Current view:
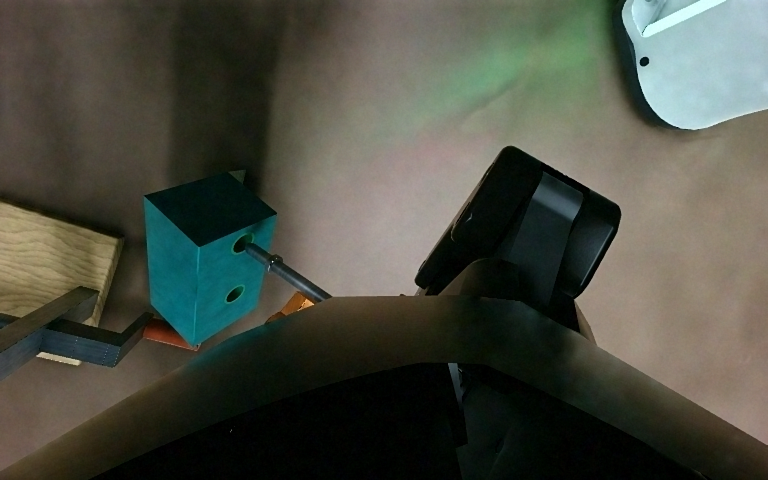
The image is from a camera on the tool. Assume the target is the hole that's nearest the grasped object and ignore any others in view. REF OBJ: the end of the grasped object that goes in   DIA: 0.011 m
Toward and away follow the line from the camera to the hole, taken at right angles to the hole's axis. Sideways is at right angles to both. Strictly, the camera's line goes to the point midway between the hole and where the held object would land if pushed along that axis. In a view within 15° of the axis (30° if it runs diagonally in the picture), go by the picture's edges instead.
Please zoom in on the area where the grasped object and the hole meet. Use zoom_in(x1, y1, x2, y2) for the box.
zoom_in(210, 220, 310, 320)
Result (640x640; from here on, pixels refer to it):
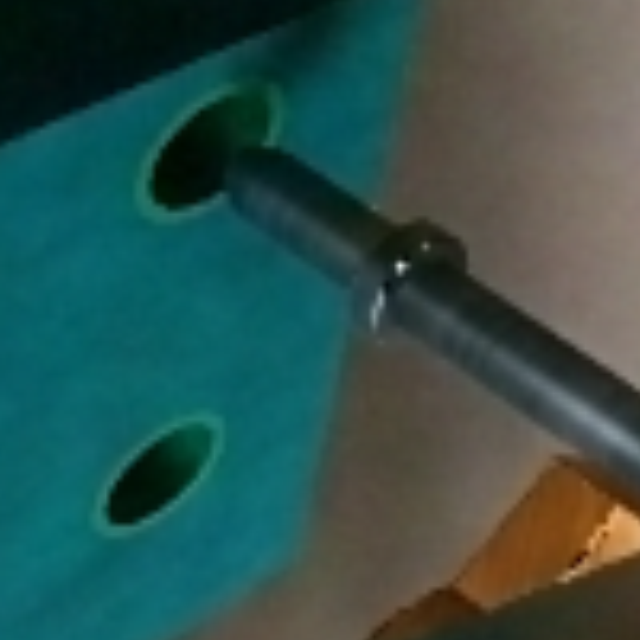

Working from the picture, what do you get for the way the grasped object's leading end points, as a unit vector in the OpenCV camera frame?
[-0.82, -0.48, 0.33]

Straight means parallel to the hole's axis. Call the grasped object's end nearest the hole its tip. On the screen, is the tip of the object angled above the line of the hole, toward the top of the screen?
No

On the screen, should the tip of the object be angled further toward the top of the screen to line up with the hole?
Yes

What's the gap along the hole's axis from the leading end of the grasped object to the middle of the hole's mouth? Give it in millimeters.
5.6 mm

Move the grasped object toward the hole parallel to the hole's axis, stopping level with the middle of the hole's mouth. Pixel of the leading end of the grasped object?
(200, 132)

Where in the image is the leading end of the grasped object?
(242, 169)

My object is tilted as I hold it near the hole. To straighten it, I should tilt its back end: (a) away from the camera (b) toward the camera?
a

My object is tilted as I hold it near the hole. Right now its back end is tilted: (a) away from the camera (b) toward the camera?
b

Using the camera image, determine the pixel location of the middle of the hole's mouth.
(211, 151)

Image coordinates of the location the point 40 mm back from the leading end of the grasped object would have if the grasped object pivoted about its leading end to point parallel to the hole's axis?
(562, 453)
